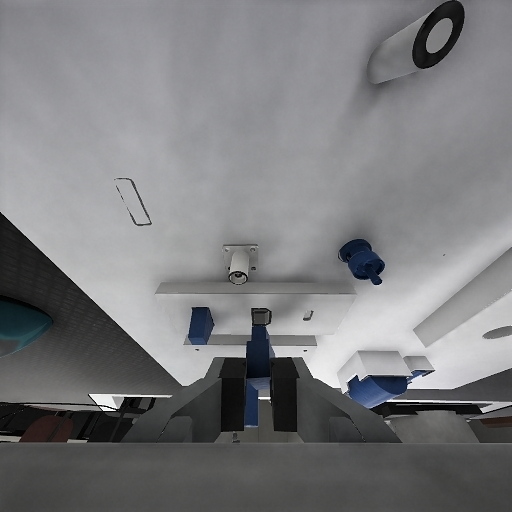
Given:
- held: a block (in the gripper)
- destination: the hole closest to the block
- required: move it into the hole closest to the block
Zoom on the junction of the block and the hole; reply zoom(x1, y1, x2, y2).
zoom(200, 290, 310, 400)
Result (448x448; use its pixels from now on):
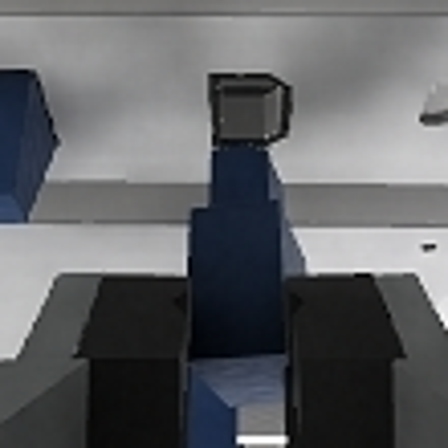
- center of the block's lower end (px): (249, 172)
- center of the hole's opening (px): (250, 112)
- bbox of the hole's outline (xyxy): [219, 79, 283, 142]
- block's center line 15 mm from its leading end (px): (252, 288)
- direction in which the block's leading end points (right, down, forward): [0.00, -0.64, 0.77]
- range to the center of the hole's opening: 11.3 cm
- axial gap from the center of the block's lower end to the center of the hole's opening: 9.7 mm
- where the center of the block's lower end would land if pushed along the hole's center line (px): (249, 111)
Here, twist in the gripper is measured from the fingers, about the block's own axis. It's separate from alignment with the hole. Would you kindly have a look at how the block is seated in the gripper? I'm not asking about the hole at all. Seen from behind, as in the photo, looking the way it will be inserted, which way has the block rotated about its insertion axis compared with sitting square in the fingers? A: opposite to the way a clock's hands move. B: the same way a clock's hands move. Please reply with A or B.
A
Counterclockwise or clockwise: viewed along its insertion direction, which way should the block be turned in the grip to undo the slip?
It should be turned clockwise in the grip.
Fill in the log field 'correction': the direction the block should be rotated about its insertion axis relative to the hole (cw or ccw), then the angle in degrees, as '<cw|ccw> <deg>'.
cw 14
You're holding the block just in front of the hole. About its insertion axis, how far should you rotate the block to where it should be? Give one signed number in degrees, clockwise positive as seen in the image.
+14°
